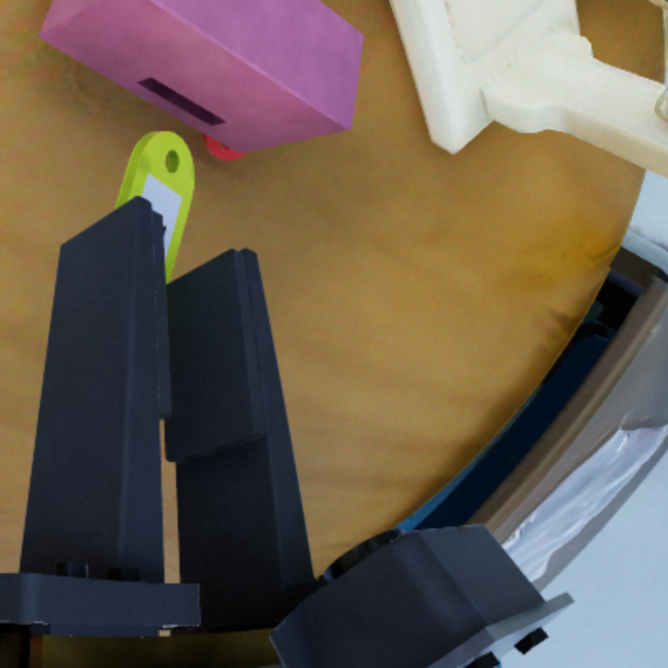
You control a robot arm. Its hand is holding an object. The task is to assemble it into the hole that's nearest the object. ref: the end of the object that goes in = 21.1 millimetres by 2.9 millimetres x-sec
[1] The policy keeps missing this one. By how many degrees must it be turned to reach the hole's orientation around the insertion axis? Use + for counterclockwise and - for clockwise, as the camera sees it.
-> 17°

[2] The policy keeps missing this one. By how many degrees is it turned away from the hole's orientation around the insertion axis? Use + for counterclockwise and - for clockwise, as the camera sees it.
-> -17°

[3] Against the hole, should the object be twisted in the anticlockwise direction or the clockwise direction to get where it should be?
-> anticlockwise

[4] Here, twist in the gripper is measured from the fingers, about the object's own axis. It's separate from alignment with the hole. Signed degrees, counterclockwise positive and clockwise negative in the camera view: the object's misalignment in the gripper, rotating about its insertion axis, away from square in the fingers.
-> -15°

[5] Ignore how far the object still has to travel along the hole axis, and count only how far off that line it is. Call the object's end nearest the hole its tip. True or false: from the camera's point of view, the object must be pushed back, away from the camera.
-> True
